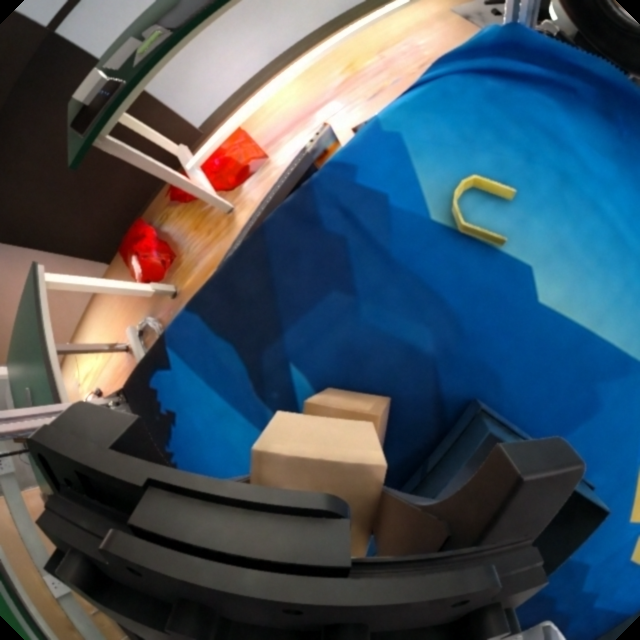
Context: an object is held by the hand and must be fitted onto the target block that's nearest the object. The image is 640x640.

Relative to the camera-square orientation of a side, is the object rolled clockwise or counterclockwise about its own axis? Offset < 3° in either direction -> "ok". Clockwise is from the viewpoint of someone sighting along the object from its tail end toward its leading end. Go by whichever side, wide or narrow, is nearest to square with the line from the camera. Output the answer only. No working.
ok
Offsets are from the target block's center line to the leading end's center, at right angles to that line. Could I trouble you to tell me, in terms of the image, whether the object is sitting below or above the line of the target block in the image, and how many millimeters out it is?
Above, 3.4 mm
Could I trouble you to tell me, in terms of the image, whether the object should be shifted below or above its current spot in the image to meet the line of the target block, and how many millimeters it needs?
Below, 3.4 mm
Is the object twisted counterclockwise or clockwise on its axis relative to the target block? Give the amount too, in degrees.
0°
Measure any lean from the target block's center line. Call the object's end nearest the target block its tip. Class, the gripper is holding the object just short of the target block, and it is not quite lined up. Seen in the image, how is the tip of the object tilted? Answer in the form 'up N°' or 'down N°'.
up 2°
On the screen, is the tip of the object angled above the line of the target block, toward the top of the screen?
Yes
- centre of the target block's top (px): (336, 443)
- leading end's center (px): (319, 460)
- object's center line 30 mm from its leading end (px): (316, 483)
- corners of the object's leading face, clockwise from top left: (277, 410), (373, 421), (358, 502), (271, 491)
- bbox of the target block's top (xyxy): [297, 400, 381, 485]
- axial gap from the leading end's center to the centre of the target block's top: 40.2 mm
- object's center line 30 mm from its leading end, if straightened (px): (300, 479)
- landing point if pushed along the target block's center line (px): (338, 439)
